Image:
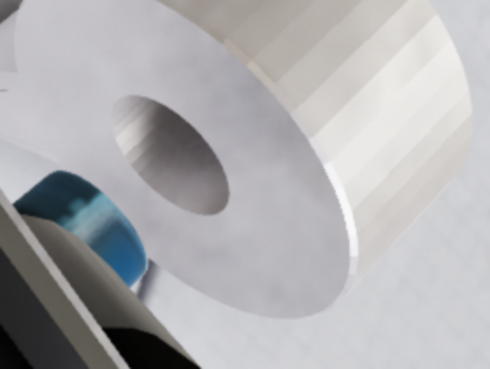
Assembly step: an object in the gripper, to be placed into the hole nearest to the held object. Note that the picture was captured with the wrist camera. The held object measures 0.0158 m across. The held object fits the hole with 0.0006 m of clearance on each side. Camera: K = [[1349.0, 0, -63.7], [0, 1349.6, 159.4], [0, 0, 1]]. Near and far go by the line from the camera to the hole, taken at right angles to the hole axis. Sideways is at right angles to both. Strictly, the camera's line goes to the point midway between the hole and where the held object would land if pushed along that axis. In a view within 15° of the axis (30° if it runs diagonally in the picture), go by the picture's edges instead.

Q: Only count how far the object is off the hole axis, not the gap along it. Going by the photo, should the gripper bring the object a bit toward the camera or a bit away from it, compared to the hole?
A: A bit away from the camera, 3.3 mm.
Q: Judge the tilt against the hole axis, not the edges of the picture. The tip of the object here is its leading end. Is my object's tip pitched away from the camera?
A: No.
